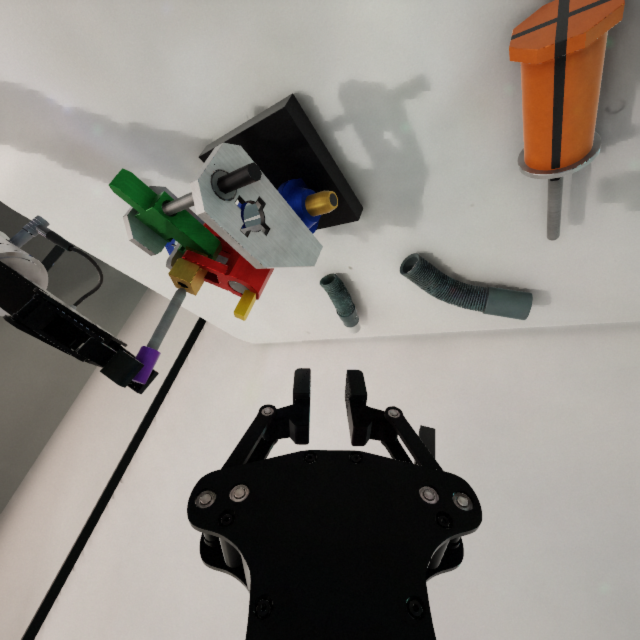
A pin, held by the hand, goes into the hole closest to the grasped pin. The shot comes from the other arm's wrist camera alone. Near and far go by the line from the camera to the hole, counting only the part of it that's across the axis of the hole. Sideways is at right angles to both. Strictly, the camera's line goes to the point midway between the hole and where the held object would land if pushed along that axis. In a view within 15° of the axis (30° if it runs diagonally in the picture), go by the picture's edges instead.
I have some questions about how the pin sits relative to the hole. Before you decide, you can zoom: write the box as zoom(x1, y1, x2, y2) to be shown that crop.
zoom(130, 250, 230, 350)
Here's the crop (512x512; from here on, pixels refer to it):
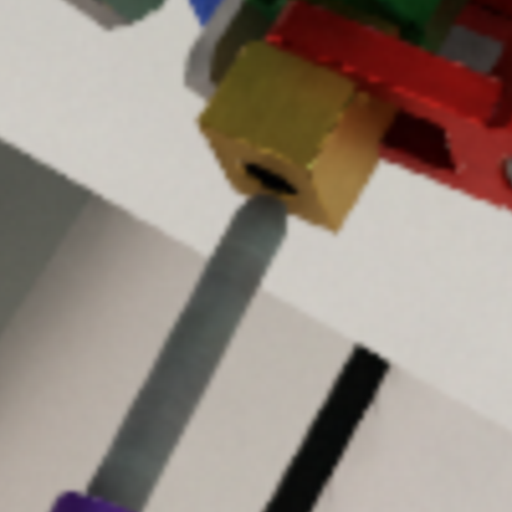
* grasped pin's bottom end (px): [272, 201]
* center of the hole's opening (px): [268, 180]
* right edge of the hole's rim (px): [296, 195]
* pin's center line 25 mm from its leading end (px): [197, 342]
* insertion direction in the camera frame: [0.33, -0.86, 0.38]
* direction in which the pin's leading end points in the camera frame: [0.27, -0.88, 0.40]
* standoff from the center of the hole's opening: 3 mm
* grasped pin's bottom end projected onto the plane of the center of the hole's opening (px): [281, 185]
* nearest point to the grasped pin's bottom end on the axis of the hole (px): [259, 195]
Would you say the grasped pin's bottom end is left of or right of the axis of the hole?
right
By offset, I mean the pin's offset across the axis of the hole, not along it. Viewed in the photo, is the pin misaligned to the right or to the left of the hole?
Right
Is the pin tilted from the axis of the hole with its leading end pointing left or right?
left
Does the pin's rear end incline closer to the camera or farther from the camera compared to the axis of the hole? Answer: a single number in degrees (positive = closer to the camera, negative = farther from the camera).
2
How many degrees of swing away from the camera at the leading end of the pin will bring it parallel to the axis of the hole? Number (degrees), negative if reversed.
-2
